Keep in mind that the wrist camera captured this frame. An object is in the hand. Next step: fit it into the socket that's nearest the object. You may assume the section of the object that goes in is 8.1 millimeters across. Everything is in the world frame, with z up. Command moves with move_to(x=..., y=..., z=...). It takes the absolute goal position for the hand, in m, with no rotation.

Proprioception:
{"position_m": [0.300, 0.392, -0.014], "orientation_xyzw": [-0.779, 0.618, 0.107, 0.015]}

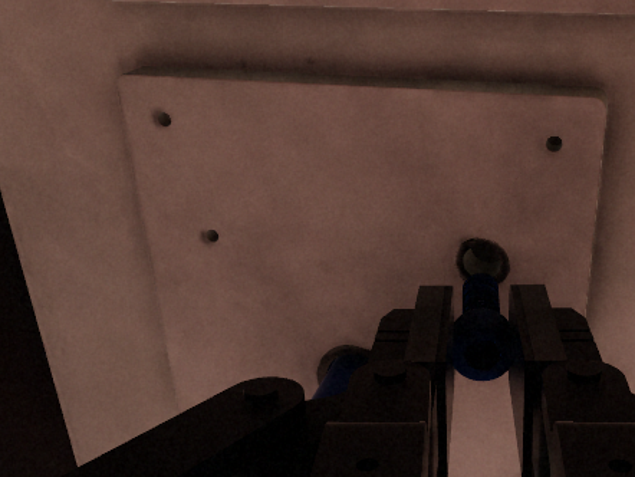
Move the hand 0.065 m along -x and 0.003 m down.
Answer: move_to(x=0.235, y=0.392, z=-0.017)

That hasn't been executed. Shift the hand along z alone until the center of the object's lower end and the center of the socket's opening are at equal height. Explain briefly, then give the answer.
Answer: Now at [0.300, 0.392, -0.014]
Move by [0.000, 0.000, -0.004]
x: 0.300 + 0.000 = 0.300
y: 0.392 + 0.000 = 0.392
z: -0.014 - 0.004 = -0.018
=> move_to(x=0.300, y=0.392, z=-0.018)
